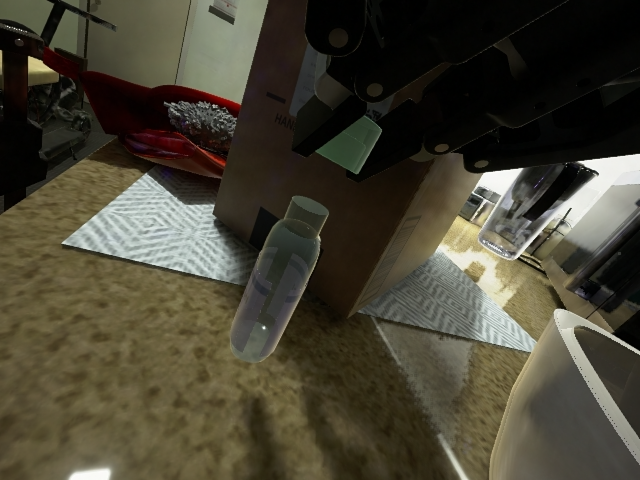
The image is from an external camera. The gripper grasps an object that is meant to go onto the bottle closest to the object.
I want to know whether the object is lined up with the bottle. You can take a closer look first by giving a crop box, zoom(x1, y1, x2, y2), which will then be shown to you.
zoom(220, 100, 390, 270)
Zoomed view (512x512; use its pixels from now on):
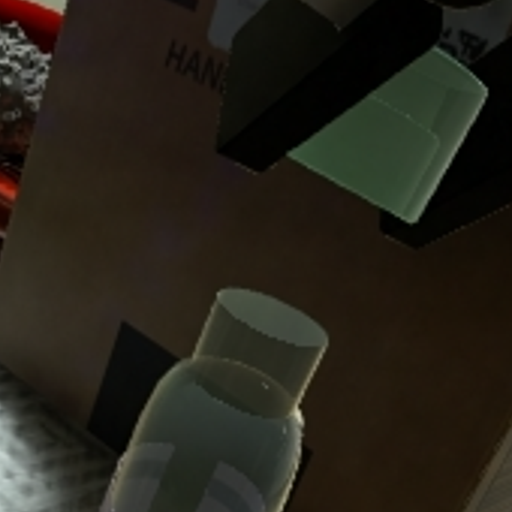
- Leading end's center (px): [341, 185]
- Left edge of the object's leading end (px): [267, 144]
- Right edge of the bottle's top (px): [329, 341]
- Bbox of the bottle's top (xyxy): [217, 288, 328, 348]
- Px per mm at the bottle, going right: 6.3
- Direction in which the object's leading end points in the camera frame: [-0.47, 0.85, 0.26]
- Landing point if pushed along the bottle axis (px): [280, 322]
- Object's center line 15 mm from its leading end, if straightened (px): [386, 84]

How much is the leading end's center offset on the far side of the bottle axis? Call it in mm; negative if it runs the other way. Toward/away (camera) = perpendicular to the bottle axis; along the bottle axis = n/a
-1.1

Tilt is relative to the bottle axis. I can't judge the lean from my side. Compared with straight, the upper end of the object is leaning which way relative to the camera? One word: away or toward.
away

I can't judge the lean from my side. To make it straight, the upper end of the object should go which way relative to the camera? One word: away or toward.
toward
